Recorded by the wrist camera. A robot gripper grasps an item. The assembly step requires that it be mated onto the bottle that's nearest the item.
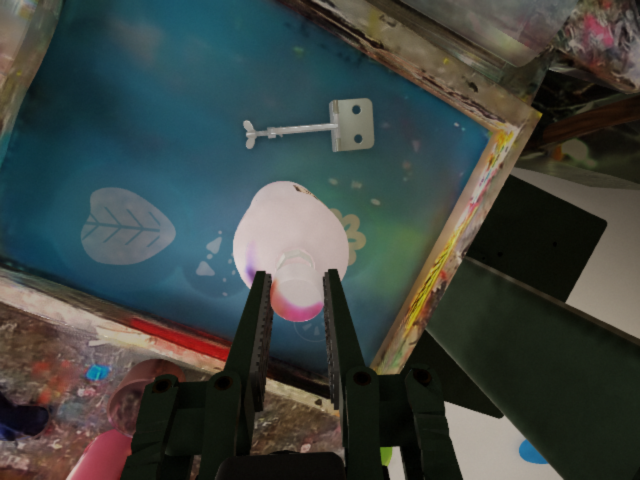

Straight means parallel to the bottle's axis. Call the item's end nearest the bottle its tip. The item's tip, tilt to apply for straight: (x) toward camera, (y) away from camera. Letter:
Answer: y

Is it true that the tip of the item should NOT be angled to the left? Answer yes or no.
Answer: no
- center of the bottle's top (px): (296, 272)
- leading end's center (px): (297, 285)
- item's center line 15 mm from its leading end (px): (297, 299)
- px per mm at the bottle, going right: 1.7
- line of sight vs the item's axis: 27.0°
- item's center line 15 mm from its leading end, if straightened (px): (300, 295)
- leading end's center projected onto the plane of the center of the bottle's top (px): (295, 276)
